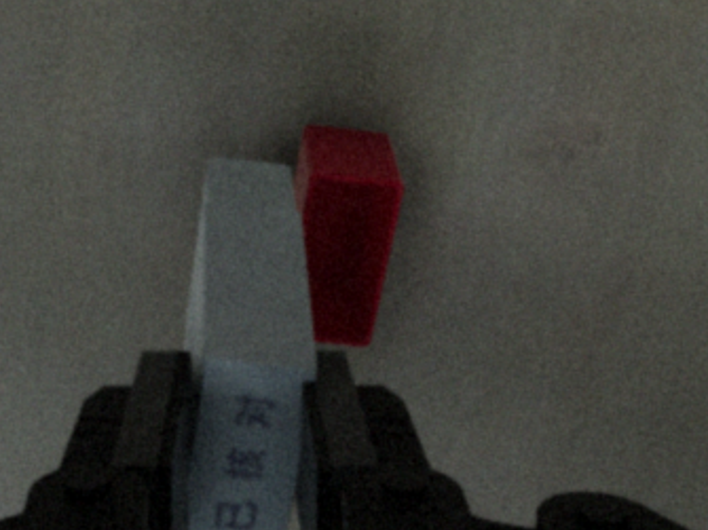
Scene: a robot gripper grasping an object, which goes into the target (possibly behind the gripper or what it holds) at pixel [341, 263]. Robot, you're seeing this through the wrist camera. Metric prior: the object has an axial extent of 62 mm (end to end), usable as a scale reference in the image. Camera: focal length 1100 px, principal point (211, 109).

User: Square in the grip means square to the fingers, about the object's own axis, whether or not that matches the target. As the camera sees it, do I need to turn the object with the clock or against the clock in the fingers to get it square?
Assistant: against
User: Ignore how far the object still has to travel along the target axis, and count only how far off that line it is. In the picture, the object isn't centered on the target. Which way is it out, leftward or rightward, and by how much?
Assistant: Leftward, 19.1 mm
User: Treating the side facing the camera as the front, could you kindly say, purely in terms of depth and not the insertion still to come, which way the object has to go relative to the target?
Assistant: Toward the back
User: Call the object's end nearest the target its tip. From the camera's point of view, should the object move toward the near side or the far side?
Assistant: Toward the far side.
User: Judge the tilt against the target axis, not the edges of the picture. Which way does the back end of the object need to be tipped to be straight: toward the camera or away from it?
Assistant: The back end needs to be tipped away from the camera.
